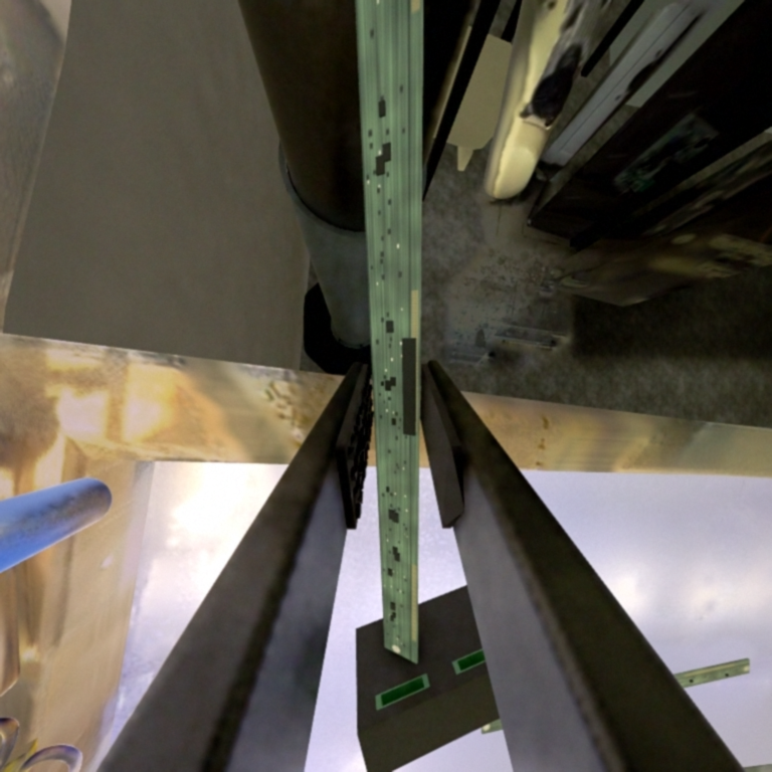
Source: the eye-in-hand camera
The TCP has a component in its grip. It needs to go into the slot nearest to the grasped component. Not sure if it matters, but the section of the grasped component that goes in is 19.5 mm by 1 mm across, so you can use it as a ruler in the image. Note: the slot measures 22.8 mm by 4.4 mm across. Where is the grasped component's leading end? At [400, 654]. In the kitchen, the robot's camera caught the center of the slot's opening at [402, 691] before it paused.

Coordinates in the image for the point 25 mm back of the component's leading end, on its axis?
[400, 622]

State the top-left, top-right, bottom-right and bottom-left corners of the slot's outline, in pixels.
[380, 695], [422, 676], [424, 687], [381, 706]

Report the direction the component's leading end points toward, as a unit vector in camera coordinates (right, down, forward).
[0.03, 0.97, 0.25]

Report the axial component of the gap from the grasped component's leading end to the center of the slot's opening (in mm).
3.9

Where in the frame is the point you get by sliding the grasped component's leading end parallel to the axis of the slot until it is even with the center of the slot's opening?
[402, 660]

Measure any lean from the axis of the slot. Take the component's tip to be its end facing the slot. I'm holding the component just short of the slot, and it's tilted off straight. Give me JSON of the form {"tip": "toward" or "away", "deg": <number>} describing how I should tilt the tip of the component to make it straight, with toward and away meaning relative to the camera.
{"tip": "toward", "deg": 15.0}

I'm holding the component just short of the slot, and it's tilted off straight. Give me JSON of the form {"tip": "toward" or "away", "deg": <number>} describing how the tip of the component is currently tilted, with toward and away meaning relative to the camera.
{"tip": "away", "deg": 15.0}

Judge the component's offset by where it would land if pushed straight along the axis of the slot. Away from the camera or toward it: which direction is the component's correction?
Toward the camera.

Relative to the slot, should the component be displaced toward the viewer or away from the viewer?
Toward the viewer

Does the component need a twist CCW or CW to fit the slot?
It needs a 31.9° twist CCW.

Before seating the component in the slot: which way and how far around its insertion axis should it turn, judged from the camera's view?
counterclockwise 31.9°

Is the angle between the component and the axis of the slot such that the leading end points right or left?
Left

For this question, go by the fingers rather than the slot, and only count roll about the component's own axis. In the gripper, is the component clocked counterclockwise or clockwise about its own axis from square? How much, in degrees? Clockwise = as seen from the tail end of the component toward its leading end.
20.0° clockwise
